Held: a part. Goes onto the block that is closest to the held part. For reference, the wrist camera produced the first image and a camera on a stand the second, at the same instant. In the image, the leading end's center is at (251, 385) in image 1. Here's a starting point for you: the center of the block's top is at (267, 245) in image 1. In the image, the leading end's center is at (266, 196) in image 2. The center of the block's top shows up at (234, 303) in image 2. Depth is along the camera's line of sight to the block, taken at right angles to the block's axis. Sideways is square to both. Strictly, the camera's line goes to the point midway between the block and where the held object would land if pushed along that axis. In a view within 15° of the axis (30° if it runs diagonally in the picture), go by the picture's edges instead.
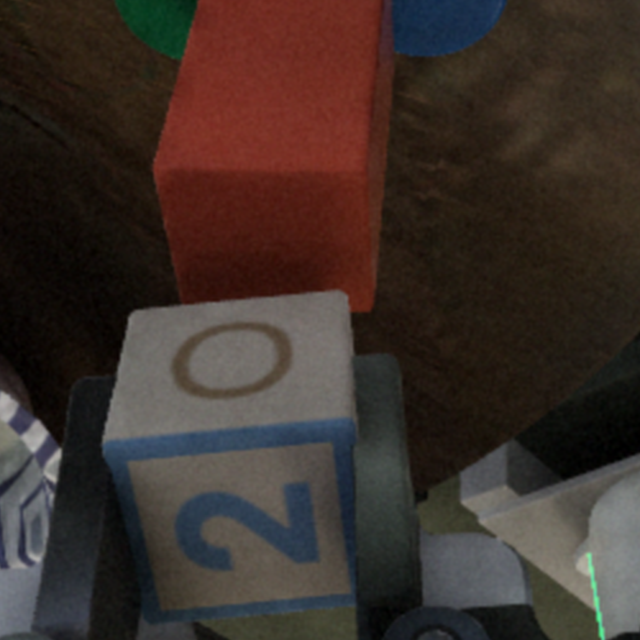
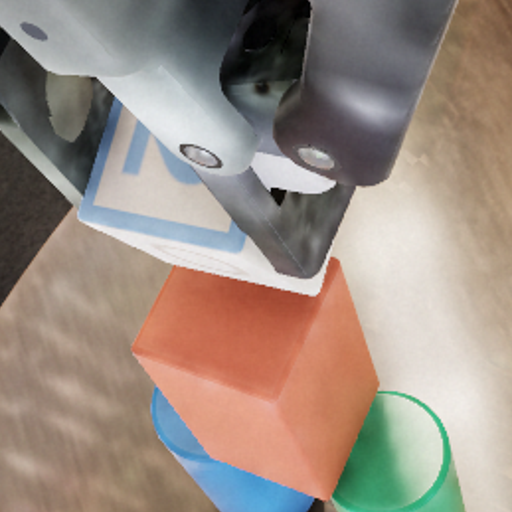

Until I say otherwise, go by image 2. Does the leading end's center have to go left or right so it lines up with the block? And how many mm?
left, 13.0 mm
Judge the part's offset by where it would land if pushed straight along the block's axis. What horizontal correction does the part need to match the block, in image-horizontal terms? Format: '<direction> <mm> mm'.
left 13.0 mm
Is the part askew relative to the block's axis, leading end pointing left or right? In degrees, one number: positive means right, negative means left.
17
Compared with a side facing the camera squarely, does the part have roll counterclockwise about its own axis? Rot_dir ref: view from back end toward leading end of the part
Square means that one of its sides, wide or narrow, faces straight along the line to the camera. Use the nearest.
yes
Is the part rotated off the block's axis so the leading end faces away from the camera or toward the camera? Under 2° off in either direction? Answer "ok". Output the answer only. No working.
away
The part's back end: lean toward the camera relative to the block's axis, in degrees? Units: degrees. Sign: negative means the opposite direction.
7
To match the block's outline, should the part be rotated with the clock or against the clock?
with
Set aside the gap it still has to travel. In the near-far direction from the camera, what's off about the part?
It's too far from the camera.
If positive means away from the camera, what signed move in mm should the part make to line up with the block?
-9.3 mm
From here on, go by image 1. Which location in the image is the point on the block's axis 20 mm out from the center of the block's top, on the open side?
(249, 355)
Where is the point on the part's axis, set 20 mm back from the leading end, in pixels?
(246, 475)
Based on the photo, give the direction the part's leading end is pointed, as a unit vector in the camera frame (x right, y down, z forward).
[-0.04, -0.48, 0.88]
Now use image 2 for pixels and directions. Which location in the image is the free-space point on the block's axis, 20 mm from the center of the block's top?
(206, 250)
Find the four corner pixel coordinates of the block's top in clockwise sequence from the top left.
(197, 212), (342, 256), (274, 403), (126, 350)
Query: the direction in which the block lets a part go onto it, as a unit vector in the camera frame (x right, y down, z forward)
[0.21, 0.44, 0.87]
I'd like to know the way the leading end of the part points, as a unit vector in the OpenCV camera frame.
[0.42, 0.21, 0.88]
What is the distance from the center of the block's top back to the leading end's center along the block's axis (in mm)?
13.0 mm
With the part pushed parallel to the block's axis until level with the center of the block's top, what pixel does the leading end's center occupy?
(280, 232)
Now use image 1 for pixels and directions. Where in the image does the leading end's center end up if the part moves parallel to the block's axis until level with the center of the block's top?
(263, 317)
